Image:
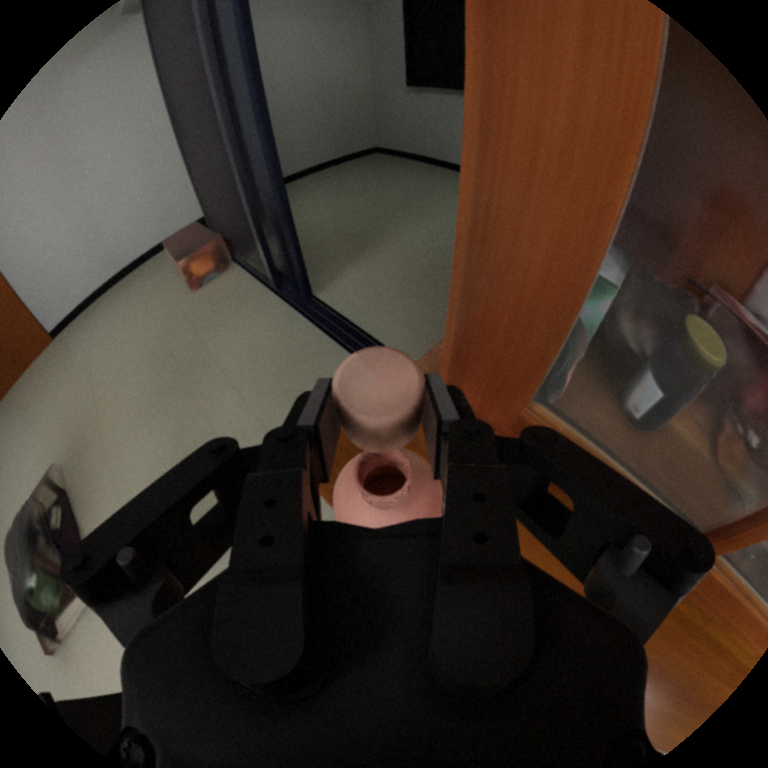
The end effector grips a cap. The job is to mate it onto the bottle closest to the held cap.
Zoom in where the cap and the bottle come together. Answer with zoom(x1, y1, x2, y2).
zoom(280, 350, 480, 550)
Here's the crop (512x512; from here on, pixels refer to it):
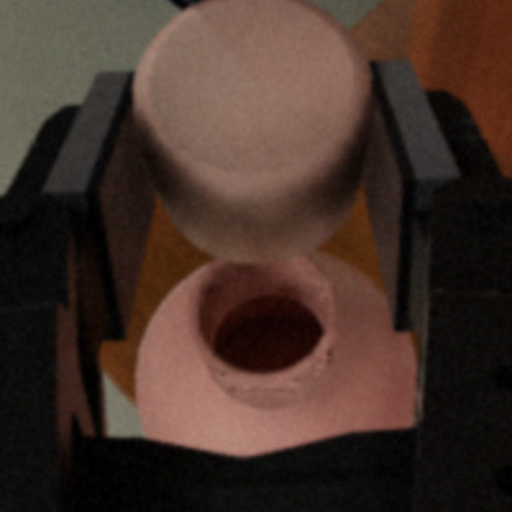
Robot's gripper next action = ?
Swing the cap's rear end 3.6° farther from the camera, pivoting on its bottom. Move the cap 3.1 mm left and 12.0 mm closer to the camera. Then slide it straight on.
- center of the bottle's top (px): [263, 310]
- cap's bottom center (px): [258, 167]
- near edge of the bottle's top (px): [274, 383]
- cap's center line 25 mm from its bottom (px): [252, 89]
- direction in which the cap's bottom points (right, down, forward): [0.03, 0.51, 0.86]
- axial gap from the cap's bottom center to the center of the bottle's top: 36.3 mm
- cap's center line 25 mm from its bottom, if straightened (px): [247, 80]
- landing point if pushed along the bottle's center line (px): [270, 252]
